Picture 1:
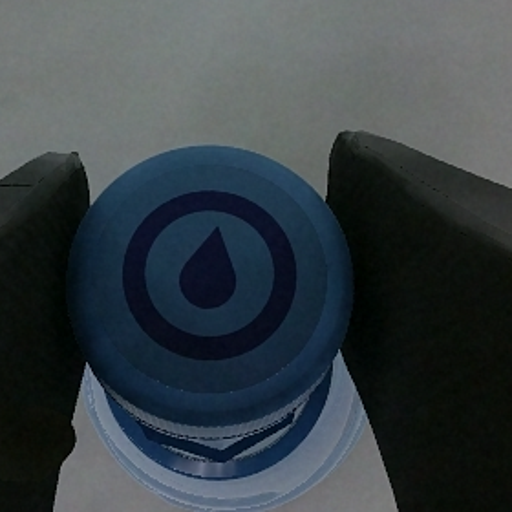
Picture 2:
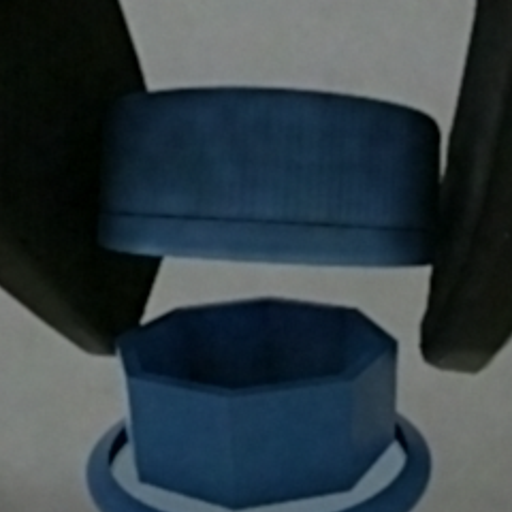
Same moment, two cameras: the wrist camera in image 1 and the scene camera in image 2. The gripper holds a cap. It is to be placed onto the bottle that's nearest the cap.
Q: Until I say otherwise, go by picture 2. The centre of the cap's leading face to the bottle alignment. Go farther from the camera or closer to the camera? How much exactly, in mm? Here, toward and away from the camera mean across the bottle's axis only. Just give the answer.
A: closer, 5.9 mm
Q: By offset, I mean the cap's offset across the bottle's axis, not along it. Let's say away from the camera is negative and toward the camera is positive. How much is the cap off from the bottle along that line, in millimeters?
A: -5.9 mm
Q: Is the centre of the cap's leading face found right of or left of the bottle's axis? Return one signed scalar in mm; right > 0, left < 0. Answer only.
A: 1.9
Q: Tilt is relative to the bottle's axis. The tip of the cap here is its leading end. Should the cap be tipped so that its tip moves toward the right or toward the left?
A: Its tip should move toward the right.
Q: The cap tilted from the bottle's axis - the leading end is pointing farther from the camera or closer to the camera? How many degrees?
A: closer, 9.2°
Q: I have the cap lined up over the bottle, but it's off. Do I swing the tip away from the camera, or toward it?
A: Away from the camera.
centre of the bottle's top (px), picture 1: (210, 355)
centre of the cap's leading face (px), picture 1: (209, 302)
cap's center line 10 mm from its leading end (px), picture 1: (209, 280)
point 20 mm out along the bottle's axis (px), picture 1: (198, 356)
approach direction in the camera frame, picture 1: [0.07, 0.26, 0.96]
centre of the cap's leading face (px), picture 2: (267, 249)
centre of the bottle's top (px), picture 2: (252, 336)
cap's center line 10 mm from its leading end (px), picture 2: (272, 142)
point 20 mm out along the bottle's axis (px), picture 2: (235, 108)
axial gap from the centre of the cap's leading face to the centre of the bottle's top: 6.5 mm
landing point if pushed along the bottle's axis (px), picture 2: (271, 315)
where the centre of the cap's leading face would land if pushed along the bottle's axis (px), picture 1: (212, 305)
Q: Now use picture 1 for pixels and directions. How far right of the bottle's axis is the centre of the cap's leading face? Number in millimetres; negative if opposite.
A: 0.3
